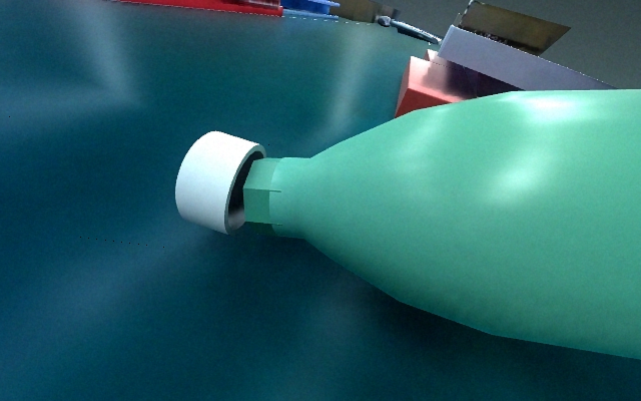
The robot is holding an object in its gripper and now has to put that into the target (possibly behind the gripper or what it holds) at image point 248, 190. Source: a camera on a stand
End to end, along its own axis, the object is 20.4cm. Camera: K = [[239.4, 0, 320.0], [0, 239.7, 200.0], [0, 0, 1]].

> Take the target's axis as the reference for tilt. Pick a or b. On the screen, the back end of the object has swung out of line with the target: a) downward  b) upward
b

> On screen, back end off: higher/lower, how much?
Higher, 12°

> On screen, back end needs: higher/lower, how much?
Lower, 12°

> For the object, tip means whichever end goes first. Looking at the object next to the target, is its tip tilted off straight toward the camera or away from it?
Its tip is tilted off away from the camera.

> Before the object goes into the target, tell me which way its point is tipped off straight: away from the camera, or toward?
Away
